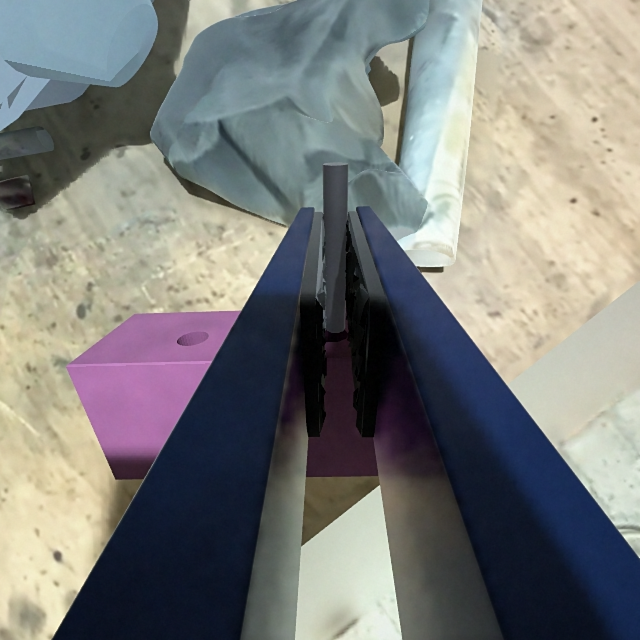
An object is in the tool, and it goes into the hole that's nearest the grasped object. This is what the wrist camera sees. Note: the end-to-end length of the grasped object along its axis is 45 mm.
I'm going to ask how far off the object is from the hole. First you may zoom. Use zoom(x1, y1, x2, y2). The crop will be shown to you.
zoom(260, 240, 410, 390)
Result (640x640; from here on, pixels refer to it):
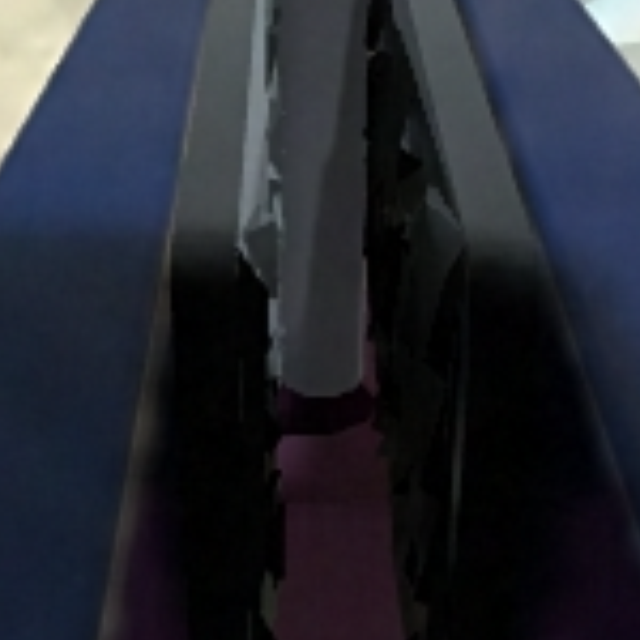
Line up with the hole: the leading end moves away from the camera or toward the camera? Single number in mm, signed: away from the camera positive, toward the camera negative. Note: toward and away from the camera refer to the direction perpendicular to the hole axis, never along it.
-3
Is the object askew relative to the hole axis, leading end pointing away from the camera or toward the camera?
away
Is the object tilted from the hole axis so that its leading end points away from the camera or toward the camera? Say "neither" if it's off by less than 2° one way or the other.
away
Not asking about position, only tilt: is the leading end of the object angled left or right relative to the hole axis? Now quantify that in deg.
left, 1°
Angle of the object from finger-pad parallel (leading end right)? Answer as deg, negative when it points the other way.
0
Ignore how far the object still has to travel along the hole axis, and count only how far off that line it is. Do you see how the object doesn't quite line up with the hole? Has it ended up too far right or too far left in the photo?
It's ended up too far right.
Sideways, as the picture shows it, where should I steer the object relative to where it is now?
Further left
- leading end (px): [321, 373]
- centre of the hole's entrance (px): [309, 403]
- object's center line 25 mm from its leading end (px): [321, 34]
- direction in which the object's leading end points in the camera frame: [0.02, 0.85, 0.53]
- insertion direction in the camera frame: [0.04, 0.91, 0.42]
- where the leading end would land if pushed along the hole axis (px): [321, 382]
